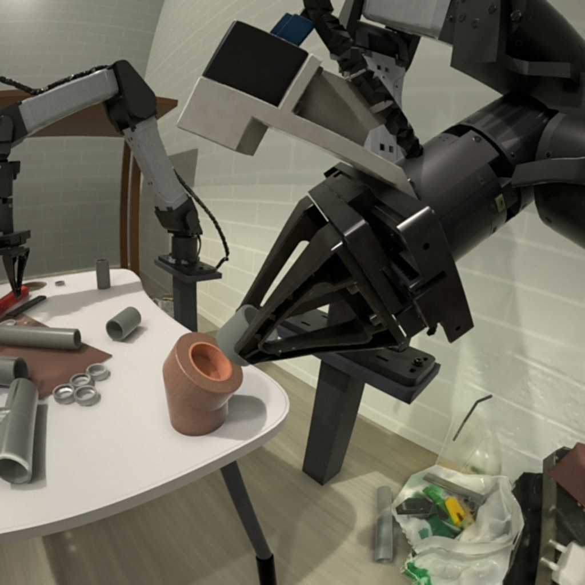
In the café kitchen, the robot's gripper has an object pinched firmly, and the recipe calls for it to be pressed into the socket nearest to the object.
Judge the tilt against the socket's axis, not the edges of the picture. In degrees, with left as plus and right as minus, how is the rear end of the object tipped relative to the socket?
-7°
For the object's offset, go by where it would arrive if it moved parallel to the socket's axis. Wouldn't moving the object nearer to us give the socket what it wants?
No
